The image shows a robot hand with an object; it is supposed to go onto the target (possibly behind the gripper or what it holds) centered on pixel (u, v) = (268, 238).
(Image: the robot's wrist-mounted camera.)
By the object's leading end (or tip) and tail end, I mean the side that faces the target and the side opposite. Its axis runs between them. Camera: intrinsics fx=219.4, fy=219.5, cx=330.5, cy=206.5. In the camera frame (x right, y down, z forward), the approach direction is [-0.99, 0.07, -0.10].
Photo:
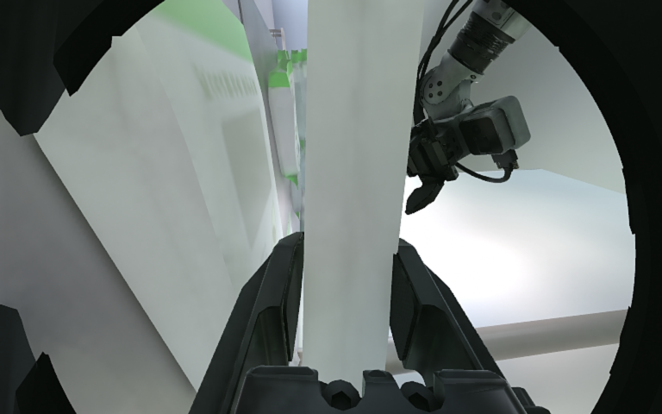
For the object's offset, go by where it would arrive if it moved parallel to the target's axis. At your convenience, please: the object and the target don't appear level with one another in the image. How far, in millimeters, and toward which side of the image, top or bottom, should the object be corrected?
Toward the bottom, 11.4 mm
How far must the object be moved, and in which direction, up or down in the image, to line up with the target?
11.4 mm down
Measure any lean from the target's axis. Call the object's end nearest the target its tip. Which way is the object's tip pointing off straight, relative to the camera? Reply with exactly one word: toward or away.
away
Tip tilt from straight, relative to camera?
4° away from the camera.
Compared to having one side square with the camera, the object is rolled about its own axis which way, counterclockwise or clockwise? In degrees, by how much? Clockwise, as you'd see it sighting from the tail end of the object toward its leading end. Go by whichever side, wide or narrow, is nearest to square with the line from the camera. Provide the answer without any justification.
Counterclockwise, 15°
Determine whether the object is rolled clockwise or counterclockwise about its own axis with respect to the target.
Clockwise
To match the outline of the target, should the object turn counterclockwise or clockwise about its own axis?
Counterclockwise
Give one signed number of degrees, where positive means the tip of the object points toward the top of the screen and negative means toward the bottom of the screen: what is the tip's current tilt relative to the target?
6
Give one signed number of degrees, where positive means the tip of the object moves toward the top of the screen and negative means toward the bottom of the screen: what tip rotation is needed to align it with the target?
-6
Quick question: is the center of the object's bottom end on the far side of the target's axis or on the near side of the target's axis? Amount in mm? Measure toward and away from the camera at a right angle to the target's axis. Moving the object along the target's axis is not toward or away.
Unclear from this view: probably between 24.0 mm to the near side and 9.0 mm to the near side. A closer look or another angle would help.
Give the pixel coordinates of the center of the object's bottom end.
(314, 217)
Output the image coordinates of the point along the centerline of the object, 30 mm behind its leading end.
(360, 219)
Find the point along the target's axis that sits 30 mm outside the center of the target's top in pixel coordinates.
(312, 234)
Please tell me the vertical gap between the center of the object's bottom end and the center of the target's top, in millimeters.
31.8 mm
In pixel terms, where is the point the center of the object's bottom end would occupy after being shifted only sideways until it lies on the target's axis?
(314, 234)
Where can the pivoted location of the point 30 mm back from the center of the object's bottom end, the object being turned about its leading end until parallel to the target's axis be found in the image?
(359, 214)
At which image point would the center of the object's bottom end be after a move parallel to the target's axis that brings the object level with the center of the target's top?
(263, 221)
